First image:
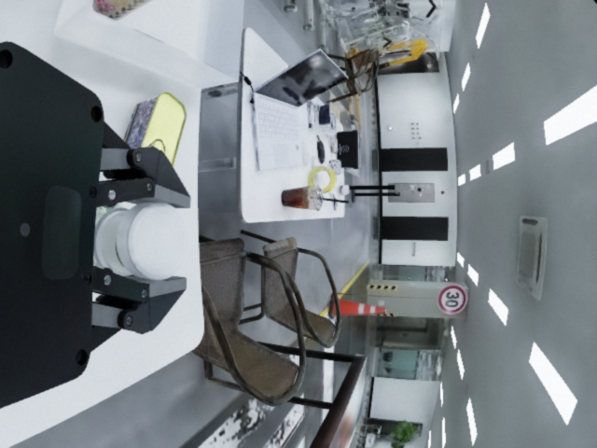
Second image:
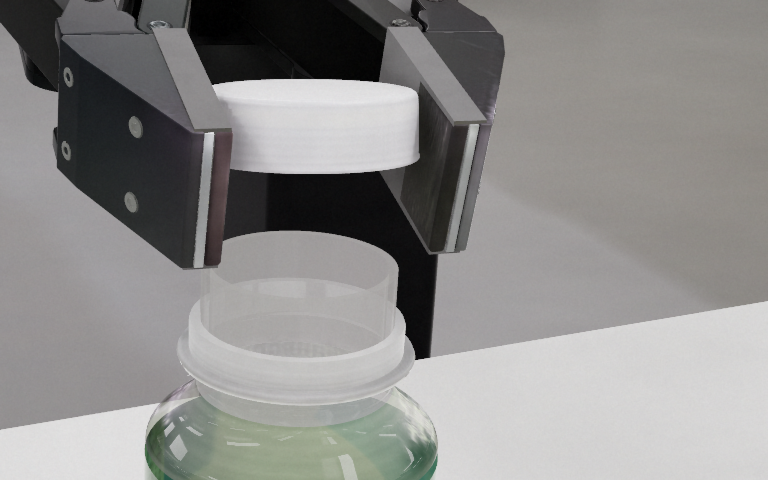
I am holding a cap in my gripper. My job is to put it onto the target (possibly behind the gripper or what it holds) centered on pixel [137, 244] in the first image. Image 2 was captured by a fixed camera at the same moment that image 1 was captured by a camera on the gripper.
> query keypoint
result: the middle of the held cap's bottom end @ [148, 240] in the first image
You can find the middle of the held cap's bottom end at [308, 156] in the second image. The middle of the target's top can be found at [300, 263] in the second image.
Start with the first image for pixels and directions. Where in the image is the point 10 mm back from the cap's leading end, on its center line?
[159, 241]
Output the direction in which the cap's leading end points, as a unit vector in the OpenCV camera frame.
[-0.87, 0.00, 0.49]
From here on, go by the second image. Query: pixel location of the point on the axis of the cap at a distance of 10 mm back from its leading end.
[308, 100]
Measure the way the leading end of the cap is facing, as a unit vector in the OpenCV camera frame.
[-0.01, 0.98, 0.20]
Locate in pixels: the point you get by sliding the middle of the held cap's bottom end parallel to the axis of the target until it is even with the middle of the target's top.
[304, 250]
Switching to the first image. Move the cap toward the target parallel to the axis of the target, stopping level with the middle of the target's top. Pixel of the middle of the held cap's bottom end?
[128, 239]
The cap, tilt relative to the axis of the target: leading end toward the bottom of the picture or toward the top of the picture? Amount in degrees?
0°
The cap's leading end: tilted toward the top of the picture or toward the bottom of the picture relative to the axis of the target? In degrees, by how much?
0°
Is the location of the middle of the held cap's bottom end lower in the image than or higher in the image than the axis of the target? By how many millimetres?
higher, 2.6 mm
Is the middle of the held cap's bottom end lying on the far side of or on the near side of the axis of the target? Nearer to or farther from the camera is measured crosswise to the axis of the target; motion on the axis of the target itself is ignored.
near side
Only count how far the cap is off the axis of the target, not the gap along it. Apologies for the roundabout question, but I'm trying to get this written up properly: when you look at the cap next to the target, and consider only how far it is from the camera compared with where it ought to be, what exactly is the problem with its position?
It's too close to the camera
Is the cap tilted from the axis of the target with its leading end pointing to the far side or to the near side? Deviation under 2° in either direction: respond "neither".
far side
